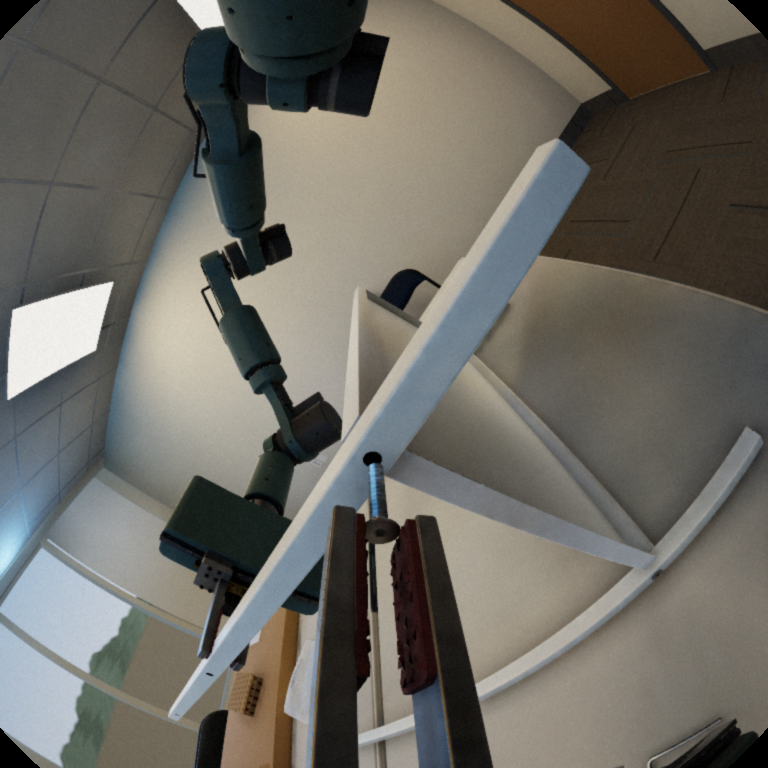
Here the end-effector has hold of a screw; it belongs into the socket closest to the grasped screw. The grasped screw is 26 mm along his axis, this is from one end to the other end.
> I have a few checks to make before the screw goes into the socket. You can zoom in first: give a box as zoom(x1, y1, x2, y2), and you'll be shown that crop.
zoom(300, 420, 430, 550)
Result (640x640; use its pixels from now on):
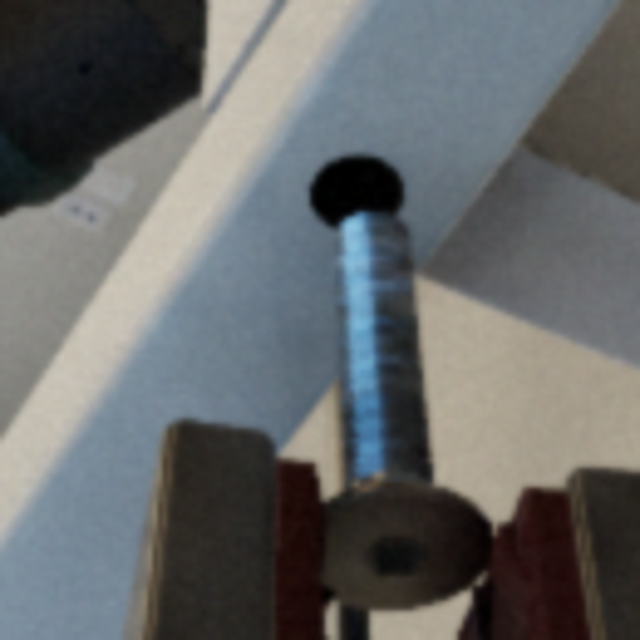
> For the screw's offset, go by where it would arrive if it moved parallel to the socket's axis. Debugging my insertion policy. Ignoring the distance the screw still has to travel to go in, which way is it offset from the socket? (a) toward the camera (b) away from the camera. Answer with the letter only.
a
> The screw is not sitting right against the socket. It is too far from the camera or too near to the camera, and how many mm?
Too near to the camera, by 2.6 mm.
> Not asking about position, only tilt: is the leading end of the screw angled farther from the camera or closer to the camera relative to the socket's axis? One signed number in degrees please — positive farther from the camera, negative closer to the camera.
-6
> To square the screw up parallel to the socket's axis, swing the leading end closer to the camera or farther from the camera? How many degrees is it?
Farther, 6°
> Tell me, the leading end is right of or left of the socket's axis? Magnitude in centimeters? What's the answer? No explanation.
Right, 0.07 cm
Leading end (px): [371, 234]
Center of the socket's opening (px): [357, 193]
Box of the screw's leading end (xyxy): [332, 205, 410, 262]
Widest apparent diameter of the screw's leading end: 77 px
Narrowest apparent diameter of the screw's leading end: 57 px
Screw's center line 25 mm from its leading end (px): [393, 544]
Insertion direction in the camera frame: [-0.07, -0.36, 0.93]
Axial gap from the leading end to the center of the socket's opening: 0.87 cm
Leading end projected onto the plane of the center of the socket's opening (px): [365, 160]
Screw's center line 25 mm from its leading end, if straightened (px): [396, 511]
